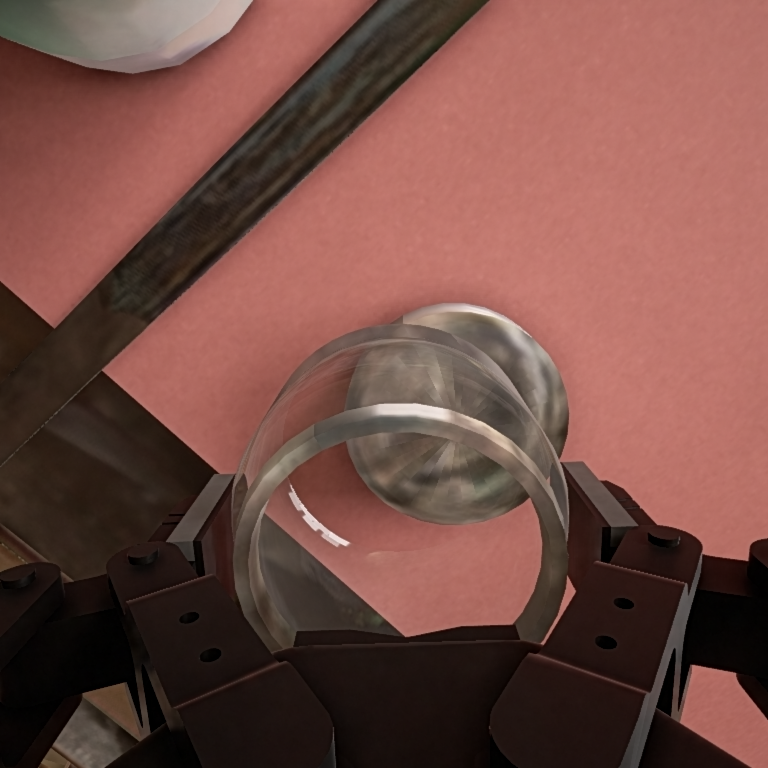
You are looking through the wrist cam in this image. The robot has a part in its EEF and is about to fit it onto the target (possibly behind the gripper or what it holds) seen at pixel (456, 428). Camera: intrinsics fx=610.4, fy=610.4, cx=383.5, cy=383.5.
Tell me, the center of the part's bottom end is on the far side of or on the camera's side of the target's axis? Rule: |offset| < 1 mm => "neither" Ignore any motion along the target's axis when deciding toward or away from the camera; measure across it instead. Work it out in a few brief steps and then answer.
Leading end at (398, 449), target at (456, 428)
Gap along the axis ≈ 7.1 mm
Pushed straight on, it lands at (398, 440)
Its miss has a component of 4.7 px away from the camera
Scale that way ≈ 3.11 px/mm
Offset = 4.7 / 3.11 = 1.5 mm
Final answer: far side
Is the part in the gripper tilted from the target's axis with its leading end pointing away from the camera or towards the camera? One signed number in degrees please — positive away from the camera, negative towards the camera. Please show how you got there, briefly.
If it were straight, the part would be seen about 21° from end-on
It's seen about 22° from end-on
Its tail end leans 22 - 21 = 1° away from the camera, so its leading end points towards the camera
Final answer: -1
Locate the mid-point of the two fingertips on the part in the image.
(399, 501)
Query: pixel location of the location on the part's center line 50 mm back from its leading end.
(399, 538)
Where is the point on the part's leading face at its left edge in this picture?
(279, 464)
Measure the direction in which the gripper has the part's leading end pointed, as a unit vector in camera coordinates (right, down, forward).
[0.02, -0.28, 0.96]
